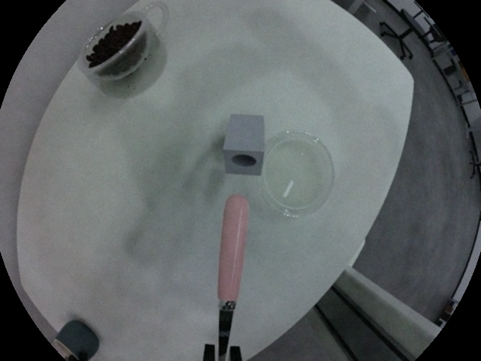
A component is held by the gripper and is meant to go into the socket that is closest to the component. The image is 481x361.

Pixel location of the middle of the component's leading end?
(237, 194)
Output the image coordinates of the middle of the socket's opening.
(243, 160)
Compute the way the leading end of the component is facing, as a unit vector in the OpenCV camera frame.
[0.09, -0.92, 0.38]
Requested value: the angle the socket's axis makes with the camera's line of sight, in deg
48.4
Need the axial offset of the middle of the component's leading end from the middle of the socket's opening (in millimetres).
23.1
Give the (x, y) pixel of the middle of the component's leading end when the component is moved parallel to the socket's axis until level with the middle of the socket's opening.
(240, 165)
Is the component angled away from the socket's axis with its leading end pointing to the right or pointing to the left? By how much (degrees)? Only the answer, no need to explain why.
0.1° right
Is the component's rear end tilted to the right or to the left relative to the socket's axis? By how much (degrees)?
0.1° left
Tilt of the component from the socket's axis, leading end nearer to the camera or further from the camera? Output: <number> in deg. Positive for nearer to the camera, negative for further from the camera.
12.8
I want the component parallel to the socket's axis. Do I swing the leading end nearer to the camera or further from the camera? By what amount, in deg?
12.8° further
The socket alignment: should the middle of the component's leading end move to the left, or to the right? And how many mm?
1.8 mm right
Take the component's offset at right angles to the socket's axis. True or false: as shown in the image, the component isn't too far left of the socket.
False
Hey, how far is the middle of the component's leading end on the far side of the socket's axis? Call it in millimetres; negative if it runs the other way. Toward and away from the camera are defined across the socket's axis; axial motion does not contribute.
5.7
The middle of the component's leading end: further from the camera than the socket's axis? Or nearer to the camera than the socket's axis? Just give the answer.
Further
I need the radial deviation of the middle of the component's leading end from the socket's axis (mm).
6.0
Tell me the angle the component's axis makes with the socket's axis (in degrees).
12.8
